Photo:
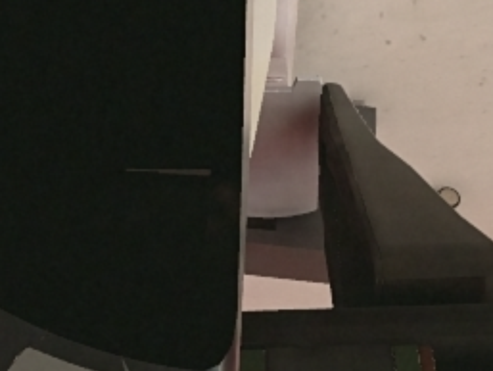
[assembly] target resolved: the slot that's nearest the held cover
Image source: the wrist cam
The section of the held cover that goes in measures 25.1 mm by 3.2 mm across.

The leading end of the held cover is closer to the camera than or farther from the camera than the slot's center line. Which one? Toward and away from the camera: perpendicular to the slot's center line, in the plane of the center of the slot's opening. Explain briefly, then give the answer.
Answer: Leading end at (276, 214), slot at (232, 218)
Gap along the axis ≈ 1.3 mm
Pushed straight in, it lands at (275, 216)
Its miss has a component of 5.1 px farther from the camera
Scale that way ≈ 2.85 px/mm
Offset = 5.1 / 2.85 = 1.8 mm
=> Farther

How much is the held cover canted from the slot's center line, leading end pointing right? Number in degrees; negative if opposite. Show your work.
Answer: Leading end at (276, 214)
50 mm back along its center line: (270, 109)
If it were straight, that would be at (288, 115)
The difference has a component of 17.5 px left
At about 3.99 px/mm, that's 17.5 / 3.99 = 4.4 mm
Its rear end leans asin(4.4 / 50) = 5° that way, so its leading end points right
=> +5

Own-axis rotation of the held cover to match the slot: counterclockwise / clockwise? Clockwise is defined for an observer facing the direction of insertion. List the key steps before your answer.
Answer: Across its leading end, its midline runs from (246, 215) to (305, 212)
Matched to the slot, that would run from (246, 212) to (305, 216)
So it's rolled about 8° counterclockwise
=> Clockwise

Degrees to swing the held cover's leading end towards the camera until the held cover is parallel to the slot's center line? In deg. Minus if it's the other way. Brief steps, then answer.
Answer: If it were straight, the held cover would be seen about 30° from end-on
It's seen about 31° from end-on
Its rear end leans 31 - 30 = 1° farther from the camera, so its leading end points closer to the camera
=> -1

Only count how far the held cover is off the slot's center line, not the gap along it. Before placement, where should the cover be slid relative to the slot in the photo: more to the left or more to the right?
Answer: It should be slid more to the left.

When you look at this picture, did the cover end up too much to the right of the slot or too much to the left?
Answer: right
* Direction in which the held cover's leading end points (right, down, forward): [0.02, 0.60, 0.80]
